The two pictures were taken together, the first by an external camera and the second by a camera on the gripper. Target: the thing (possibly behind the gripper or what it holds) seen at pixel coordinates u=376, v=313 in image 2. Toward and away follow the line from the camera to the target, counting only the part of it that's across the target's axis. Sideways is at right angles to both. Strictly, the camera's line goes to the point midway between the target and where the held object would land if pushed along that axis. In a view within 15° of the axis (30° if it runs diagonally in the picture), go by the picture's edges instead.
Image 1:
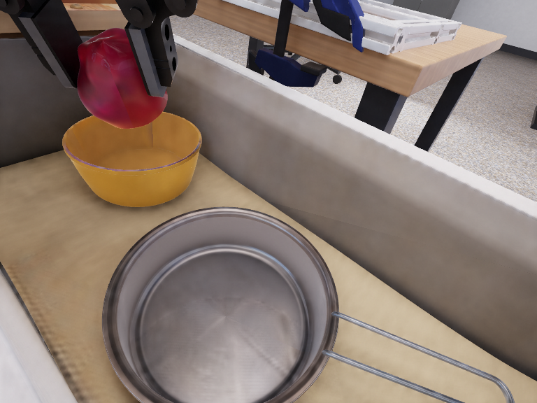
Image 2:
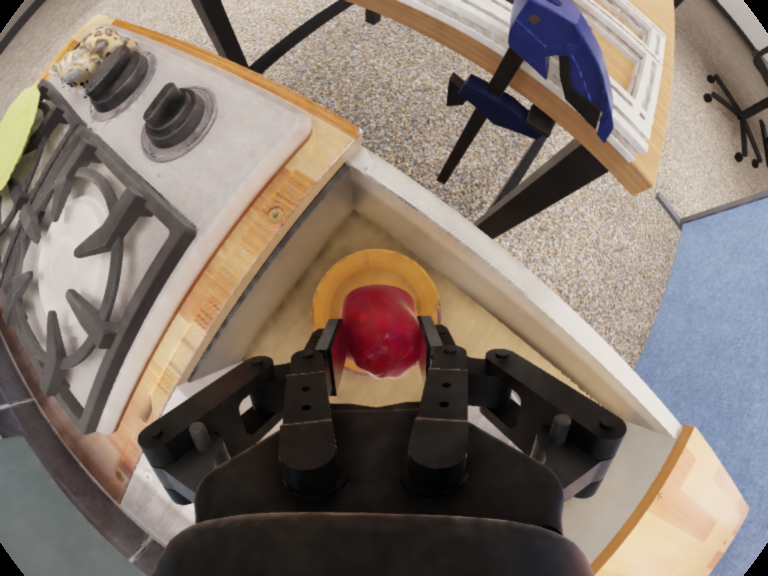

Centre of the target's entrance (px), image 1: (137, 136)
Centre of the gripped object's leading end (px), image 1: (129, 97)
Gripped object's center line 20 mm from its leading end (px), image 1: (120, 74)
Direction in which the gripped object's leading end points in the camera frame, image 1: [-0.19, 0.29, 0.94]
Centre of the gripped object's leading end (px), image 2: (377, 315)
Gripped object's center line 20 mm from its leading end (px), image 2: (382, 337)
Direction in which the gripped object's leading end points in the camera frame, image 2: [-0.15, -0.46, 0.88]
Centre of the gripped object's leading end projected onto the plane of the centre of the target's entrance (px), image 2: (375, 315)
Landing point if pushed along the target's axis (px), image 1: (135, 136)
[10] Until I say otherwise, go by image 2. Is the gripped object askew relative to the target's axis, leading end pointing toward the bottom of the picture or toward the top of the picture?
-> Up
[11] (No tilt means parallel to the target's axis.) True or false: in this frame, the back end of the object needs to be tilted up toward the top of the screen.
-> True
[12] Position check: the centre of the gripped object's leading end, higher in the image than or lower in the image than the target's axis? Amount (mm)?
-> 1.2 mm lower
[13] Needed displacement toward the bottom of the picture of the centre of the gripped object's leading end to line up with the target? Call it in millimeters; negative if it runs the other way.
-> -1.2
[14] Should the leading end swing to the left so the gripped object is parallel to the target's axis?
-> No
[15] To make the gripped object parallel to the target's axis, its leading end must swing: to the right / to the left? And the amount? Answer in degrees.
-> 6° right
